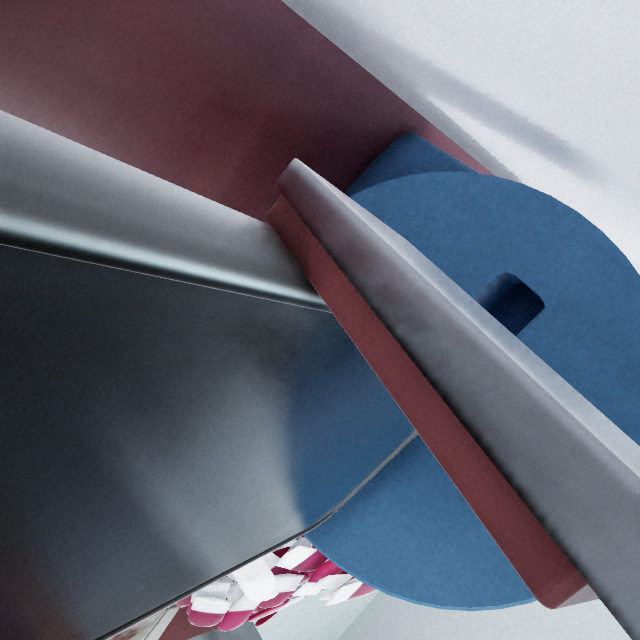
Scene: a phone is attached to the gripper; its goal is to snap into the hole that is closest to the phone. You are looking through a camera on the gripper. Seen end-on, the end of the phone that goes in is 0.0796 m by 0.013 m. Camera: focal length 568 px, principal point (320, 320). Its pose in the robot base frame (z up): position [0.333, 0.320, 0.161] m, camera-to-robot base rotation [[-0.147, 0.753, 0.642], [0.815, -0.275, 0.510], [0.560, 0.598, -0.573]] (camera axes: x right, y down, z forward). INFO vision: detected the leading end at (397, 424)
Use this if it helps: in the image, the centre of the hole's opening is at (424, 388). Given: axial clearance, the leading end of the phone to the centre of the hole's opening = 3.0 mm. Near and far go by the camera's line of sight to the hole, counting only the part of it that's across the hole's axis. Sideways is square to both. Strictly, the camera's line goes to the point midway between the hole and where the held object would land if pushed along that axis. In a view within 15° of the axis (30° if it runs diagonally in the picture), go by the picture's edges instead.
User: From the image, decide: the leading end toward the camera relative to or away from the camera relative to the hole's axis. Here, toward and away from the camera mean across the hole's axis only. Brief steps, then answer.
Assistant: Leading end at (397, 424), hole at (424, 388)
Gap along the axis ≈ 3.0 mm
Pushed straight in, it lands at (400, 422)
Its miss has a component of 35.3 px away from the camera
Scale that way ≈ 3.23 px/mm
Offset = 35.3 / 3.23 = 10.9 mm
So: away

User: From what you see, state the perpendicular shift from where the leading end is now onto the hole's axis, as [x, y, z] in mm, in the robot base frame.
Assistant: [-10.7, 6.6, -1.0]

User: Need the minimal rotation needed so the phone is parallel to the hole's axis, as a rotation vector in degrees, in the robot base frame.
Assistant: [-3, 2, 2]

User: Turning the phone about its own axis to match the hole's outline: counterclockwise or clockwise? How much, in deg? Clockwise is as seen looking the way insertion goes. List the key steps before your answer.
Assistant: Across its leading end, its midline runs from (384, 408) to (411, 440)
Matched to the hole, that would run from (383, 408) to (411, 440)
So it's rolled about 0°
So: 0°

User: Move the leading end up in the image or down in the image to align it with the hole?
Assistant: up

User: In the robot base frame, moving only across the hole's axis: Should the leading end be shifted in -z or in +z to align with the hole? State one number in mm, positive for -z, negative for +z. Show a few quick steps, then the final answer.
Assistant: Move down in the image ≈ -6.4 mm, along [0.49, -0.03, 0.87]
Move away from the camera ≈ -10.9 mm, along [0.69, -0.59, -0.42]
z: -6.4 × 0.87 + -10.9 × -0.42 = -1.0 mm
So: 1.0

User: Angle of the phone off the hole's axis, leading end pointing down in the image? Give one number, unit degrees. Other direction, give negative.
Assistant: 4

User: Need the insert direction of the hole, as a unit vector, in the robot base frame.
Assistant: [0.53, 0.81, -0.27]
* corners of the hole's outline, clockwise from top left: (505, 266), (548, 304), (351, 497), (319, 459)
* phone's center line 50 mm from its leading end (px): (320, 443)
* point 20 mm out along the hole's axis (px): (403, 395)
